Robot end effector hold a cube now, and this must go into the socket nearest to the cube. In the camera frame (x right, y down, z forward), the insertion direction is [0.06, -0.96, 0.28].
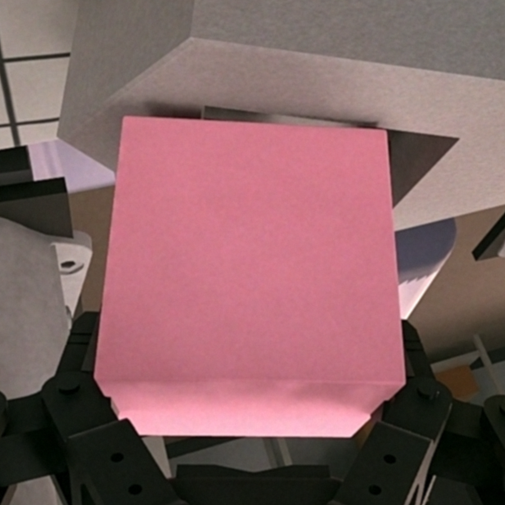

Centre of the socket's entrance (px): x=311, y=168
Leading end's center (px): x=250, y=185
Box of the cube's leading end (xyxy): [123, 114, 387, 237]
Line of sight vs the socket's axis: 69°
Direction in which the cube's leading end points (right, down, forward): [-0.01, -0.90, 0.43]
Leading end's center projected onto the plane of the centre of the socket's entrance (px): x=253, y=155
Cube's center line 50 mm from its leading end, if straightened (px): x=236, y=348
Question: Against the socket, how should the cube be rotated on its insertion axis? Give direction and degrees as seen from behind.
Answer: Clockwise 3°
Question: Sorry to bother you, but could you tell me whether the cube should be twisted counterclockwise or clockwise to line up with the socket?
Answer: Clockwise
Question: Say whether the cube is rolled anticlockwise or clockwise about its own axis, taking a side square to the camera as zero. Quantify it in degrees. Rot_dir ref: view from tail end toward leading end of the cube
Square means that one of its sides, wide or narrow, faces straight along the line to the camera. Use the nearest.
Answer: Clockwise, 2°
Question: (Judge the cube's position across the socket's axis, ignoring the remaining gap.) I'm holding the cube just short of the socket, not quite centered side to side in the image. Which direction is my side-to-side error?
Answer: Leftward.
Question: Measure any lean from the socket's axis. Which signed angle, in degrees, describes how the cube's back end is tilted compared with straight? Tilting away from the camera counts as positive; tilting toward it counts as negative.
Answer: -9°
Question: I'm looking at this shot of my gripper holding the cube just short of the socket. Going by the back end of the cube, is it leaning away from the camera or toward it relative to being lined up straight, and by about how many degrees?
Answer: Toward the camera, 9°
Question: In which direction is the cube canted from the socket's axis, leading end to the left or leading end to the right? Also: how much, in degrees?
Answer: Left, 4°
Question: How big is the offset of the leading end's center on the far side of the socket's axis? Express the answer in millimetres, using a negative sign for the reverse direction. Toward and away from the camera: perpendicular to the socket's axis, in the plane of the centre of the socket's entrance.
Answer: -7
